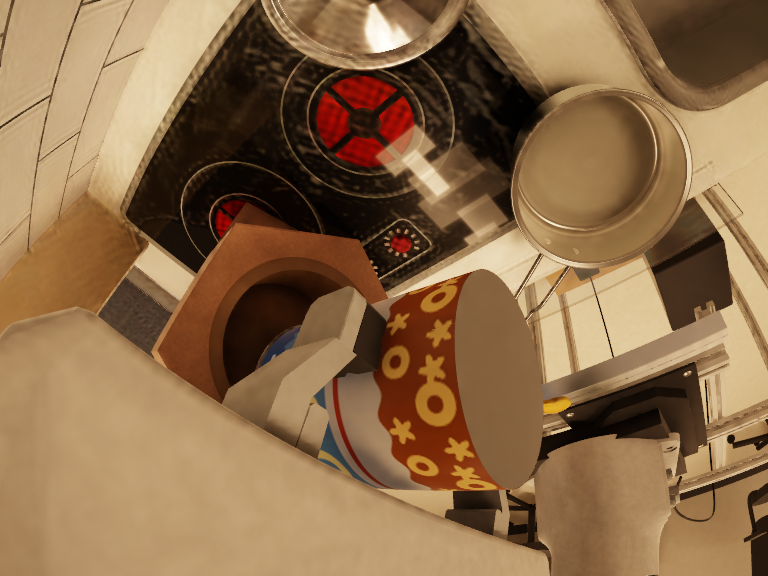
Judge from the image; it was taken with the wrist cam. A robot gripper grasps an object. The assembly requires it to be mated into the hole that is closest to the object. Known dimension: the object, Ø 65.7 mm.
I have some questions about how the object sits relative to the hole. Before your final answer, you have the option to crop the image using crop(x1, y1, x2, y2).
crop(120, 156, 540, 576)
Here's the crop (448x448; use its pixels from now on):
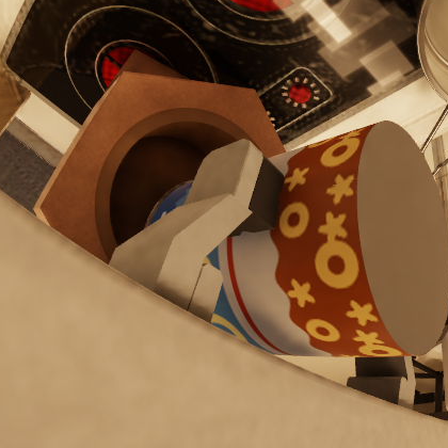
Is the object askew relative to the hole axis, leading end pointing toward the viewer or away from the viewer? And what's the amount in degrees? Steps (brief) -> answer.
If it were straight, the object would be seen about 27° from end-on
It's seen about 42° from end-on
Its back end leans 42 - 27 = 15° away from the viewer, so its leading end points toward the viewer
Answer: Toward, 15°
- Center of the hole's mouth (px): [195, 208]
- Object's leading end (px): [212, 264]
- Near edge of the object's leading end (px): [138, 257]
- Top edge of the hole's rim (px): [203, 123]
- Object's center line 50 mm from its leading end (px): [324, 250]
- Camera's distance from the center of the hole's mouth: 17.2 cm
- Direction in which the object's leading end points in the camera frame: [-0.77, 0.27, 0.57]
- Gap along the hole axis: 12.2 mm
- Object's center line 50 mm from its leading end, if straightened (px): [293, 280]
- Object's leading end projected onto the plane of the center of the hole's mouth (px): [199, 261]
